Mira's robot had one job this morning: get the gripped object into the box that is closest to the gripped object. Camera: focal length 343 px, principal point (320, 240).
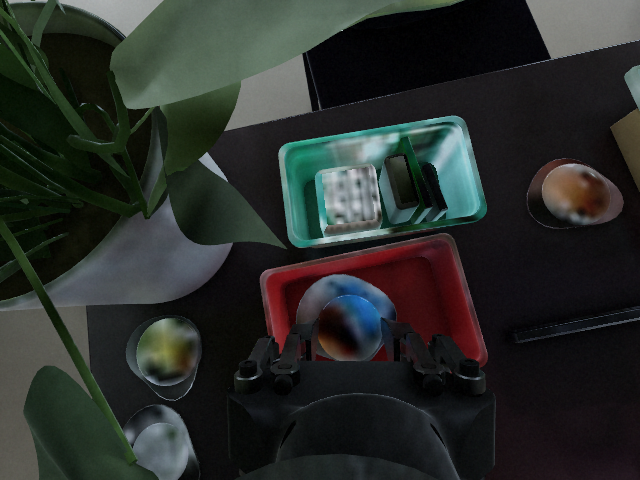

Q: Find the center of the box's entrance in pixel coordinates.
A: (368, 316)
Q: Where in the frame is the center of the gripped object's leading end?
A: (346, 317)
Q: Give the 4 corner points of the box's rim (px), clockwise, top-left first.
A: (263, 274), (449, 236), (485, 361), (283, 400)
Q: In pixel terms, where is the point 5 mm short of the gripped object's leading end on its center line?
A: (346, 317)
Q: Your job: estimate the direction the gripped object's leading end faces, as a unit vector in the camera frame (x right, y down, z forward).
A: [0.07, 0.20, 0.98]
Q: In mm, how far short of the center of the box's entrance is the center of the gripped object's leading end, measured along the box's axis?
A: Unclear when looking along the axis: about 0 to 19 mm. A side view would help.
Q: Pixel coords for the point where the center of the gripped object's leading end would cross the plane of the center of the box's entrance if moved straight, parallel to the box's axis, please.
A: (346, 317)
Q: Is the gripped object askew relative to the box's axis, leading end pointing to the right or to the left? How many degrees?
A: Hard to tell from this view: probably between 7 deg left and 27 deg right. A closer look or another angle would help.
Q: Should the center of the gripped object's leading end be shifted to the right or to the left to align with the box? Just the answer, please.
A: Right
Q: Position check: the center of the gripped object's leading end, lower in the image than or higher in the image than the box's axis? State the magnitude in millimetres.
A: Lower, 1.0 mm
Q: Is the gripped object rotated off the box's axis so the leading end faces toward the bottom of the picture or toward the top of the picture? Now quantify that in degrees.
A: Unclear from this view: somewhere between 12 deg up and 21 deg down. A closer look or another angle would help.
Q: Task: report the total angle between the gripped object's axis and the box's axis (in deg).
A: 1 deg
